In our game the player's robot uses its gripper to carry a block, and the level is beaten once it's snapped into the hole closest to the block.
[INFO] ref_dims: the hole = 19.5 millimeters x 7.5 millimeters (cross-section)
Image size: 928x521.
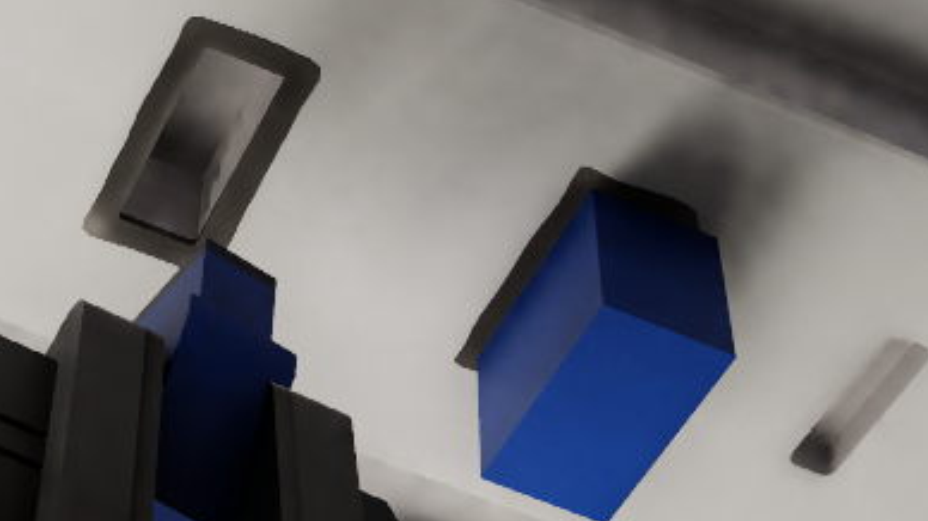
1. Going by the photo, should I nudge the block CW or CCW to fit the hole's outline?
Nudge it 11° CCW.

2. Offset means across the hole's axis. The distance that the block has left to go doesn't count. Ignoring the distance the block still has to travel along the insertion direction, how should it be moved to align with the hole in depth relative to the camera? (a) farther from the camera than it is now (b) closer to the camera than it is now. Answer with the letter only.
b

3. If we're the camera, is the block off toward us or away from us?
away from us

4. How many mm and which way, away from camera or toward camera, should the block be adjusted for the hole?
5.0 mm toward the camera.
